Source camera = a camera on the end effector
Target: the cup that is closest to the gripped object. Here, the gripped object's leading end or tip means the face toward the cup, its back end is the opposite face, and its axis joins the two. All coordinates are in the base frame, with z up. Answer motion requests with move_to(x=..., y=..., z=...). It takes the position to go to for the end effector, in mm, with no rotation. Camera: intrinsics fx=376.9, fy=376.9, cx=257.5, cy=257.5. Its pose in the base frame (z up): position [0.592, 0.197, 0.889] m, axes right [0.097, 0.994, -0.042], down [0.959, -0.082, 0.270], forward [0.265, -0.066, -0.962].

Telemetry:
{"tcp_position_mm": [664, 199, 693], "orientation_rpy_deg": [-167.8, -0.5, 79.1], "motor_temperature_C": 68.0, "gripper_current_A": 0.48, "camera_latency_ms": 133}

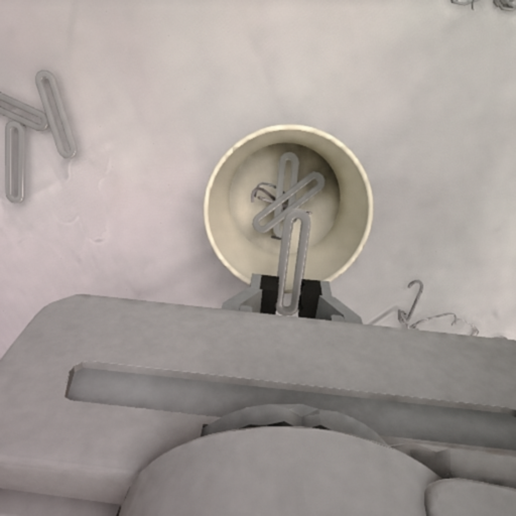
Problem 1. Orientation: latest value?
[-167.8, -0.5, 79.1]
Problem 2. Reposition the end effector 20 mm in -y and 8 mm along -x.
move_to(x=656, y=179, z=693)
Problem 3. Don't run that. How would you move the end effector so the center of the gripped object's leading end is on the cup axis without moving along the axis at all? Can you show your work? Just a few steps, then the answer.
Now at [664, 199, 693]
Move by [-24, 0, 0]
x: 664 - 24 = 640
y: 199 + 0 = 199
z: 693 + 0 = 693
Final answer: move_to(x=640, y=199, z=693)
